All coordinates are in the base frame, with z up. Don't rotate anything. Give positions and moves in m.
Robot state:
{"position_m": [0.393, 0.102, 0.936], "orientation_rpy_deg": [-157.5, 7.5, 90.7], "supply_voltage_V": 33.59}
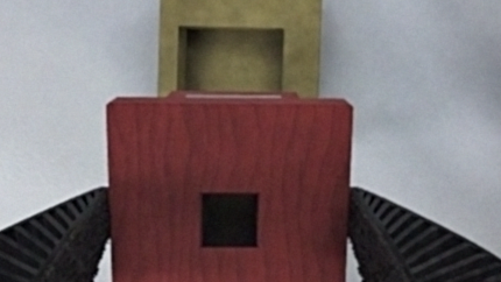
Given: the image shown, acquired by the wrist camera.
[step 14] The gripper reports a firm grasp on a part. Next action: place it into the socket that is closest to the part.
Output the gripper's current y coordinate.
0.102 m
